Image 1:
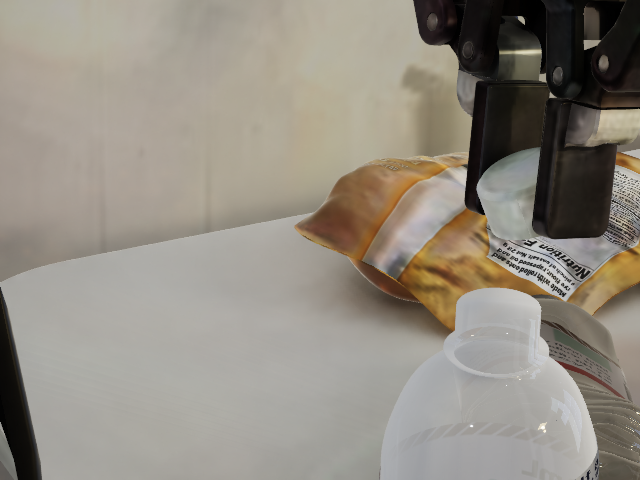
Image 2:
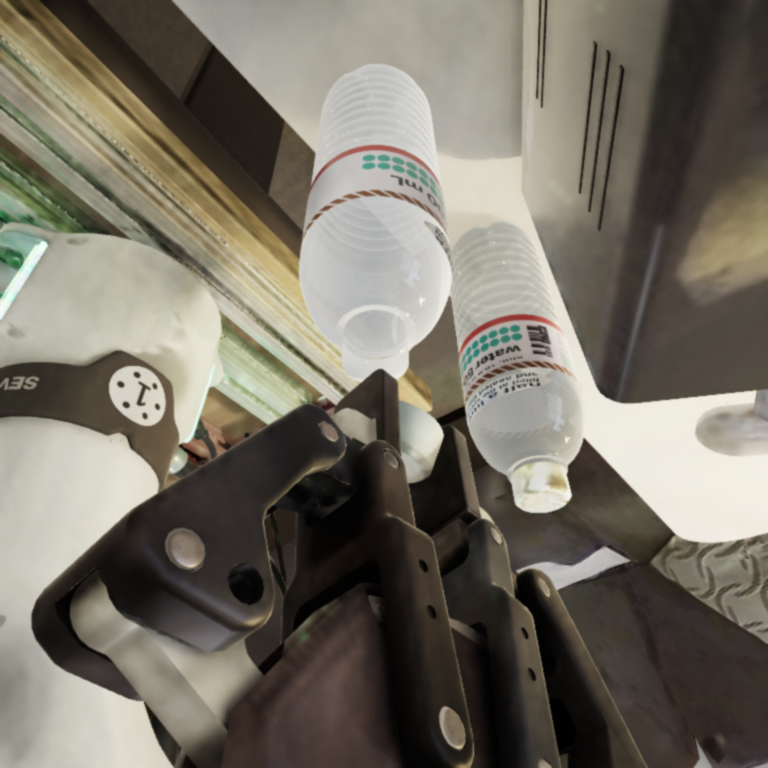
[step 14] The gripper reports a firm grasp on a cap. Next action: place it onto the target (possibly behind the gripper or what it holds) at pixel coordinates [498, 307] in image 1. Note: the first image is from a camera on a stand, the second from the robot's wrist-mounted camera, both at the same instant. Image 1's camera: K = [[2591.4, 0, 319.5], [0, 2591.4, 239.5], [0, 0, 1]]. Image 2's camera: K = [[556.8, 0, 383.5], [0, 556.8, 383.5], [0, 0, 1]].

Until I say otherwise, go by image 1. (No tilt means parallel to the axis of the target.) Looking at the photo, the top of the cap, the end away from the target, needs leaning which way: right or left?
right
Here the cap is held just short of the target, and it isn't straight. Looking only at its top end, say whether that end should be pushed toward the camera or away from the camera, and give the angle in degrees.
Away from the camera, 3°
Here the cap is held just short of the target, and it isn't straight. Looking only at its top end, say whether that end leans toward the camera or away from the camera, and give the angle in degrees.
Toward the camera, 3°
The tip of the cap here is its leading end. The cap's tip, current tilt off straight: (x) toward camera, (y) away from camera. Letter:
y
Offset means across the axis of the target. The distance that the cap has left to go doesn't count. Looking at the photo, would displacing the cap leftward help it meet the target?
Yes
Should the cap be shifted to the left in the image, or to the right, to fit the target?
It should be shifted to the left.
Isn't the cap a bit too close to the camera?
No
